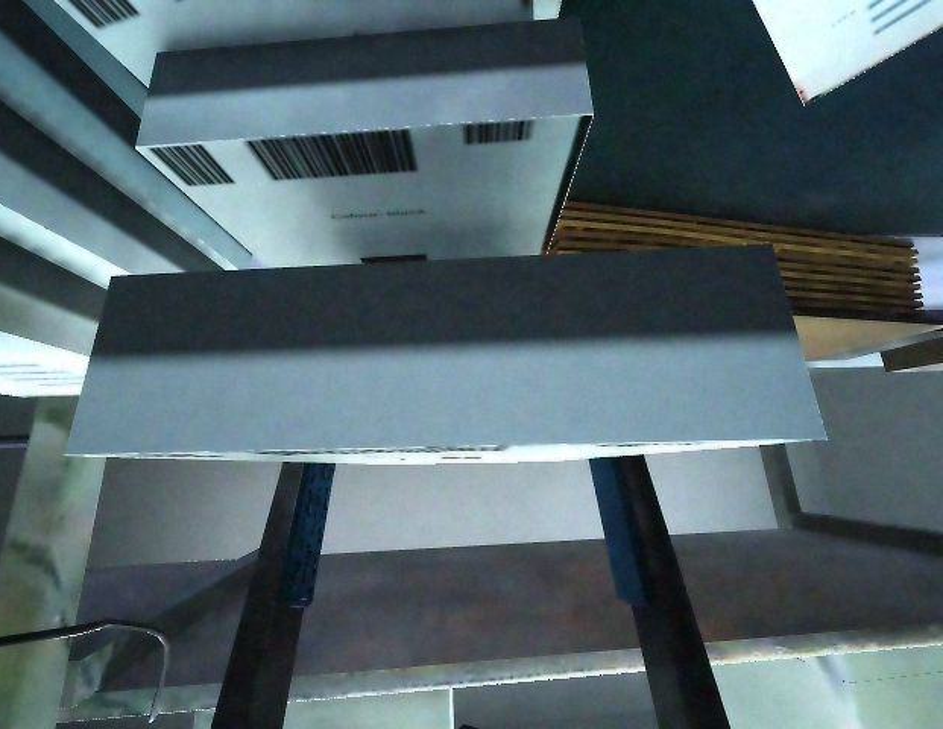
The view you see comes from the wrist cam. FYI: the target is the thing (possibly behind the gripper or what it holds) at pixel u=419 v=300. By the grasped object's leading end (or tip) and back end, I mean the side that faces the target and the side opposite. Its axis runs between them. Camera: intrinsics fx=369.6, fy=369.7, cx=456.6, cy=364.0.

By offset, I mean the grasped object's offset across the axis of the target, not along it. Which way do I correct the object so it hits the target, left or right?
left
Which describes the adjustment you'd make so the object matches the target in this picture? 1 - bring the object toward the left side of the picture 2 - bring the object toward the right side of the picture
1
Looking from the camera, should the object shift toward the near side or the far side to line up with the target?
Far side
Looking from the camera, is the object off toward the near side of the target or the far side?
Near side
